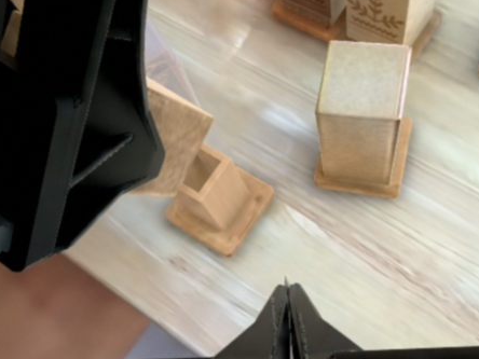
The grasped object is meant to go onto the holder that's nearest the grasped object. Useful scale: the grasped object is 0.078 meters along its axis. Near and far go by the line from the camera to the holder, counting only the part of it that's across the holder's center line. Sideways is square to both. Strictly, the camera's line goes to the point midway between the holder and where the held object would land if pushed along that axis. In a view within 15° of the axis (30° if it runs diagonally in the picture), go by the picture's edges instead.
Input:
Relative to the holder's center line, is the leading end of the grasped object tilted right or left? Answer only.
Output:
Right
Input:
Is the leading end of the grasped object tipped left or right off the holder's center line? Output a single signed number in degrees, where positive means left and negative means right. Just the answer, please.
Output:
-18.5
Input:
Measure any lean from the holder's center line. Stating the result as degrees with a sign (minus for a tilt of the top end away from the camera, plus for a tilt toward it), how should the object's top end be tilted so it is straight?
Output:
-11.1°
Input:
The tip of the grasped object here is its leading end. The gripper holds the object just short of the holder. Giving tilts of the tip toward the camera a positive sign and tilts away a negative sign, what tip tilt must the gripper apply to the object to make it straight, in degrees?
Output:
+11.1°
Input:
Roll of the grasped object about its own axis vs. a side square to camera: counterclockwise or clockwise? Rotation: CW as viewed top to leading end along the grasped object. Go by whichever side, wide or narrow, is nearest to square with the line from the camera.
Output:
Clockwise
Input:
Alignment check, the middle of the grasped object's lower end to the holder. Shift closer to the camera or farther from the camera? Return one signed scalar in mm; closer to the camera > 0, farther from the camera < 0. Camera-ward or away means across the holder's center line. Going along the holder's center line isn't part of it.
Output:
-1.1
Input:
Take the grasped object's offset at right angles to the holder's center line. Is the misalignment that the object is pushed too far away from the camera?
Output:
No
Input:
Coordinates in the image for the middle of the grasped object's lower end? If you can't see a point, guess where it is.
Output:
(159, 137)
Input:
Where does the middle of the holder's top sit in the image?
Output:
(193, 167)
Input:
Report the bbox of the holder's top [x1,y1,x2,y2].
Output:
[155, 132, 232, 203]
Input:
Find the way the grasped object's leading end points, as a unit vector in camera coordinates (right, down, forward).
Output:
[0.27, -0.11, 0.96]
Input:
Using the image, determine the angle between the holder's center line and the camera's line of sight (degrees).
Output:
31.2°
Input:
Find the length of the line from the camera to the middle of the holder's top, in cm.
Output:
28.7 cm
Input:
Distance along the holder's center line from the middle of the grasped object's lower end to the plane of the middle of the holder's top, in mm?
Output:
41.2 mm
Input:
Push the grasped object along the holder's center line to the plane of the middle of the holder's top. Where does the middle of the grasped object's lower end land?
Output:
(187, 173)
